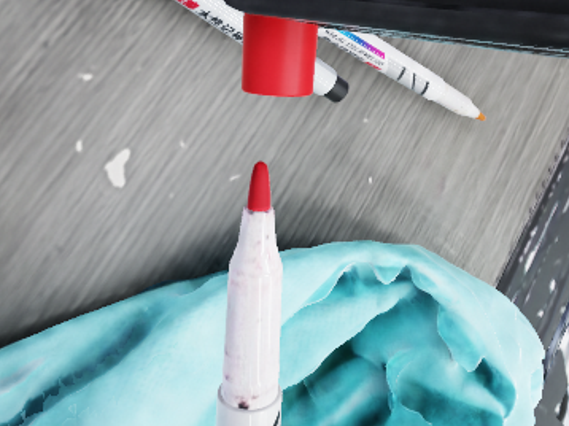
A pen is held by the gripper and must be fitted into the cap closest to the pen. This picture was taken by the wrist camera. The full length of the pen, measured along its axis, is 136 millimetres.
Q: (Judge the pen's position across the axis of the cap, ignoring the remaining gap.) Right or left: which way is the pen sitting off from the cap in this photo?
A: left

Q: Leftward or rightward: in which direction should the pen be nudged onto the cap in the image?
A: Rightward

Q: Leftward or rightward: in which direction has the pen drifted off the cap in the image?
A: Leftward
